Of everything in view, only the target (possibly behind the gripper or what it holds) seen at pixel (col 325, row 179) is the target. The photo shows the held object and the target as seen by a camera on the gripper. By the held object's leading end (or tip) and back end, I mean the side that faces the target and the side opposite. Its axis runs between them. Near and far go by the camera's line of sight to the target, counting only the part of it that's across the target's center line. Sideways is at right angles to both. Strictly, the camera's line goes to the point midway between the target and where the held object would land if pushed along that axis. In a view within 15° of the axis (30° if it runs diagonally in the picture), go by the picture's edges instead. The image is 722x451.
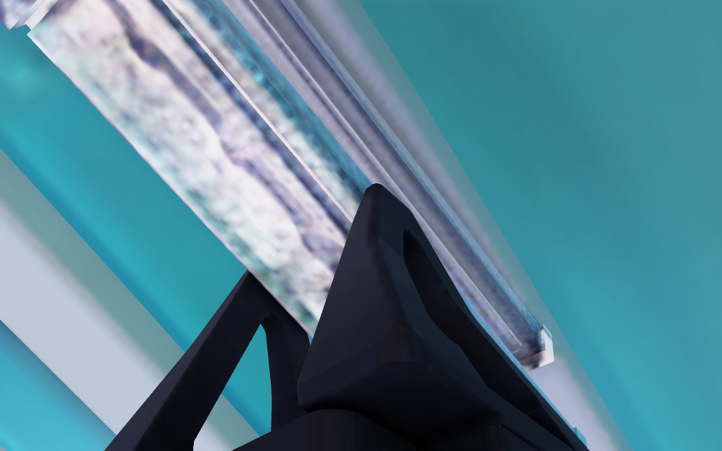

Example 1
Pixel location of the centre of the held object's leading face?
(335, 241)
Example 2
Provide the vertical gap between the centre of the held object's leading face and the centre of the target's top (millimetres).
28.9
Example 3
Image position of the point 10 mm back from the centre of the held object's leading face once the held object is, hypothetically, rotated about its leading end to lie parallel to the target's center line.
(327, 262)
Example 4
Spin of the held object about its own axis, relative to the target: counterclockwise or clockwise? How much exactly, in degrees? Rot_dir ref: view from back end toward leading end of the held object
1 degree counterclockwise
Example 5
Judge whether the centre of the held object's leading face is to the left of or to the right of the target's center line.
right
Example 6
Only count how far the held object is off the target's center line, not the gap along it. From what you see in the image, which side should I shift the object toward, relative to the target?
The left
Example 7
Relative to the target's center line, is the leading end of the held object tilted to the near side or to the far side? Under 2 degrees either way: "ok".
ok
